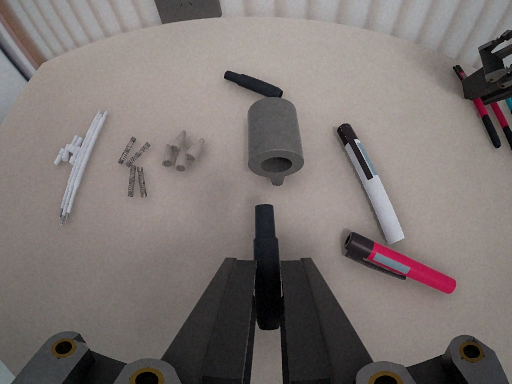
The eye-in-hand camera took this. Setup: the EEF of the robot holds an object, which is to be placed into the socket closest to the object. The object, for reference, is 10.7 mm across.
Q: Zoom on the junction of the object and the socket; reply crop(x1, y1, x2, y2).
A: crop(160, 90, 360, 290)
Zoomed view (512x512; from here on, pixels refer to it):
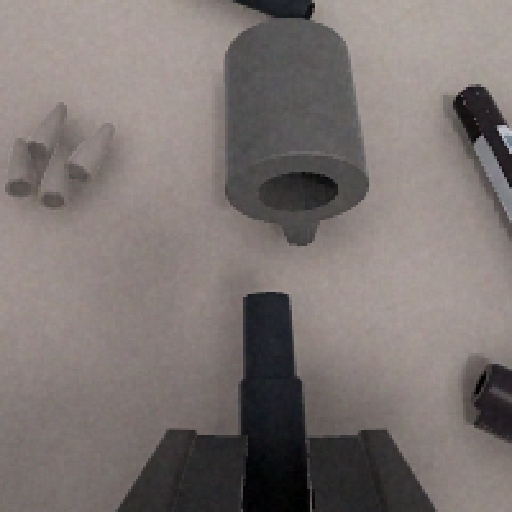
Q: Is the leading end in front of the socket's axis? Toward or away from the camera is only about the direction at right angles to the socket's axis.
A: yes
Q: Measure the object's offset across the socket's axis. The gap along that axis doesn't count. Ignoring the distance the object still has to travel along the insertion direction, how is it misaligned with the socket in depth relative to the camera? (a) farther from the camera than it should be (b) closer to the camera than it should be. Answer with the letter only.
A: b
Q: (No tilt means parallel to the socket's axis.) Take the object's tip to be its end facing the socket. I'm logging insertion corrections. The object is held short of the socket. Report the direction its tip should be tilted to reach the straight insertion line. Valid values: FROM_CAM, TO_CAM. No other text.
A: FROM_CAM
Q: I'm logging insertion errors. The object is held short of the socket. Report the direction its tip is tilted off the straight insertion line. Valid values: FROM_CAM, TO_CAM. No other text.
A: TO_CAM
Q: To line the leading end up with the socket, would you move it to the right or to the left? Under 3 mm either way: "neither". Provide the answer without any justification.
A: right
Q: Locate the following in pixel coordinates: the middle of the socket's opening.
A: (297, 192)
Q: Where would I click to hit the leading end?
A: (266, 298)
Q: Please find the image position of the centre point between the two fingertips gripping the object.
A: (276, 504)
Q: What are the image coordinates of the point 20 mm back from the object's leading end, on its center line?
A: (272, 420)
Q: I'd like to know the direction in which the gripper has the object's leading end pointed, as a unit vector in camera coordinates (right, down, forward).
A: [-0.04, -0.95, 0.32]
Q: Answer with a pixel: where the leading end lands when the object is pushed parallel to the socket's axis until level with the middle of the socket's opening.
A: (260, 170)
